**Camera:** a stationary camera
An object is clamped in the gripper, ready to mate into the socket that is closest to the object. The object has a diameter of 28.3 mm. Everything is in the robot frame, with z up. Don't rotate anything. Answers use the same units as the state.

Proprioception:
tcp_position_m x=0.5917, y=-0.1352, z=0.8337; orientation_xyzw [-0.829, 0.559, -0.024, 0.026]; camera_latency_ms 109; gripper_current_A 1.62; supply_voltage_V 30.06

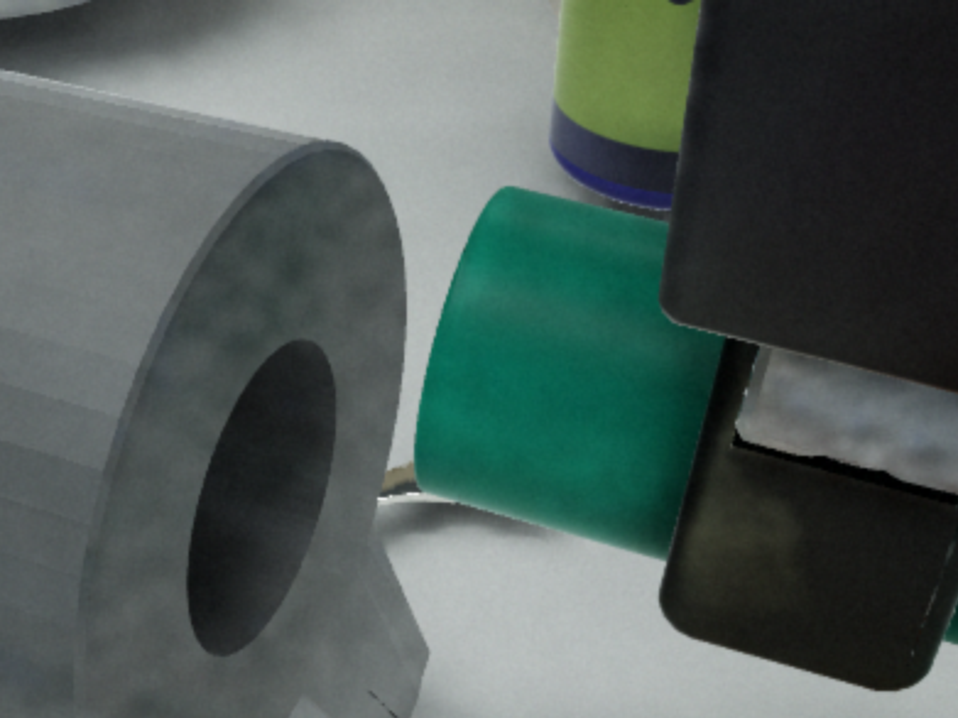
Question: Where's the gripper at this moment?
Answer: x=0.5917, y=-0.1352, z=0.8337
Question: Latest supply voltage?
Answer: 30.06 V
